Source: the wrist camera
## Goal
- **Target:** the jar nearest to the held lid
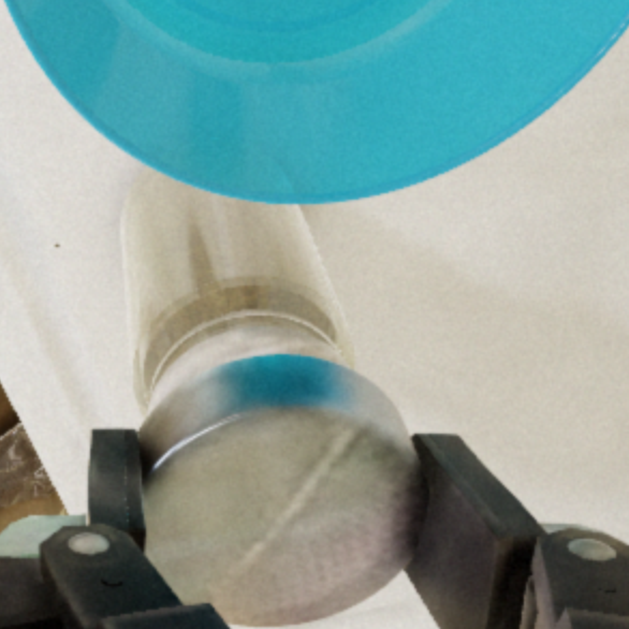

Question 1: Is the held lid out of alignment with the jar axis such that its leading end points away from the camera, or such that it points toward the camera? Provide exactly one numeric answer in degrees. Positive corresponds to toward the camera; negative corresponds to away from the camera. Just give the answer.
1
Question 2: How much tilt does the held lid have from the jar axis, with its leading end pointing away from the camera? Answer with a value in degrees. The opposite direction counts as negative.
-1
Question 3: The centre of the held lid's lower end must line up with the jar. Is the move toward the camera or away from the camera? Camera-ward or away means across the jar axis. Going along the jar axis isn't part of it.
Away
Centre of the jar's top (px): (256, 435)
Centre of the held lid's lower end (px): (265, 469)
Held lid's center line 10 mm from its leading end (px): (274, 510)
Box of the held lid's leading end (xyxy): [126, 351, 408, 569]
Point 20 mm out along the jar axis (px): (273, 508)
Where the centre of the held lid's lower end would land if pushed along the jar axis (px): (251, 405)
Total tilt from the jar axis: 1°
